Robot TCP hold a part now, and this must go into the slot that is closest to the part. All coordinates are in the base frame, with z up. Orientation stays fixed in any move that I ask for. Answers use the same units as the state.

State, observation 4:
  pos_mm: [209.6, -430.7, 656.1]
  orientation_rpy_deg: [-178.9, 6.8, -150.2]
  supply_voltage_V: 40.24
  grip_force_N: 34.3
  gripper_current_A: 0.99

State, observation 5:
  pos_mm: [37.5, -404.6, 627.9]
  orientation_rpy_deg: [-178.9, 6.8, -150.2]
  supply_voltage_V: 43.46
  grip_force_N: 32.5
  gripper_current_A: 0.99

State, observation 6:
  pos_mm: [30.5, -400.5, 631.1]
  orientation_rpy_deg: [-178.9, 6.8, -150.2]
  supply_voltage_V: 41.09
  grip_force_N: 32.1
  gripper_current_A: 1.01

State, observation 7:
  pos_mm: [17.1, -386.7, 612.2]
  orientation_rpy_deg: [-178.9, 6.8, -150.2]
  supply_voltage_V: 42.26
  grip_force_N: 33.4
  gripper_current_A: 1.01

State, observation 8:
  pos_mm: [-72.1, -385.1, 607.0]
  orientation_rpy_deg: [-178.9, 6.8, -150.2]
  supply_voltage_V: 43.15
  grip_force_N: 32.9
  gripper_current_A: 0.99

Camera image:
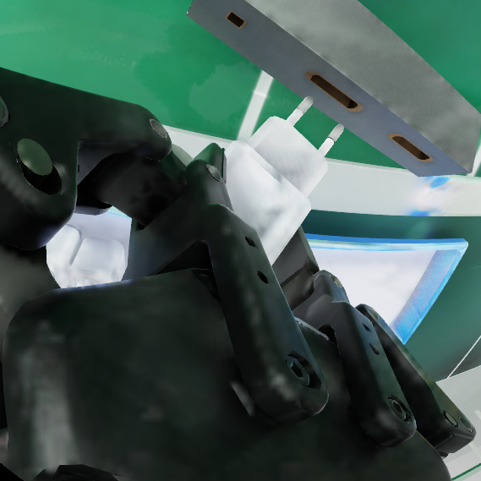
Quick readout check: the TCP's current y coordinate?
-385.1 mm

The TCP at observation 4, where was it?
[209.6, -430.7, 656.1]
